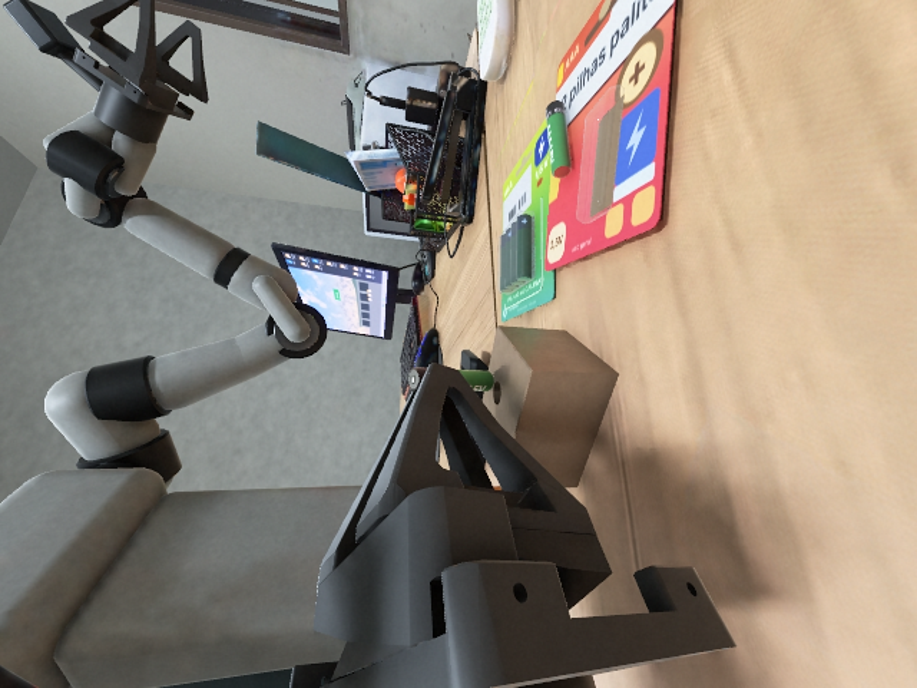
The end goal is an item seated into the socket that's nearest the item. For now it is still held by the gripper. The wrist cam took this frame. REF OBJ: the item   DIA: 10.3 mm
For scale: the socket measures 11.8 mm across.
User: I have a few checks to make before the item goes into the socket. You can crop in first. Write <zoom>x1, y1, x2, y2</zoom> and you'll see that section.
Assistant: <zoom>400, 290, 550, 440</zoom>
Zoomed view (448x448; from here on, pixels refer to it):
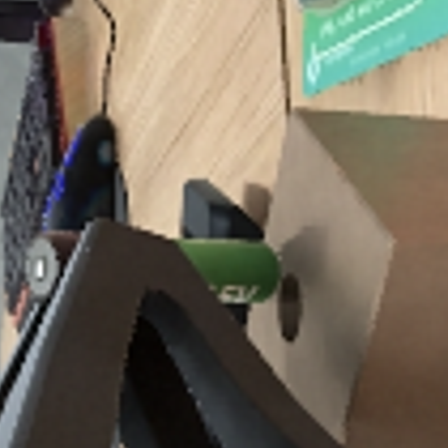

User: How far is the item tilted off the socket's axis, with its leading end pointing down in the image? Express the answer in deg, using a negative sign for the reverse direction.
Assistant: -1

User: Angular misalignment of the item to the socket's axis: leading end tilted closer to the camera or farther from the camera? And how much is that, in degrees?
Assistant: 26° farther
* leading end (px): (260, 272)
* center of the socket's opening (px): (289, 308)
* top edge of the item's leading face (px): (260, 242)
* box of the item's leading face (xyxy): [240, 242, 282, 303]
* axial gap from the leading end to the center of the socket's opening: 4.7 mm
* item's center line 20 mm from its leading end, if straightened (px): (145, 268)
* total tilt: 26°
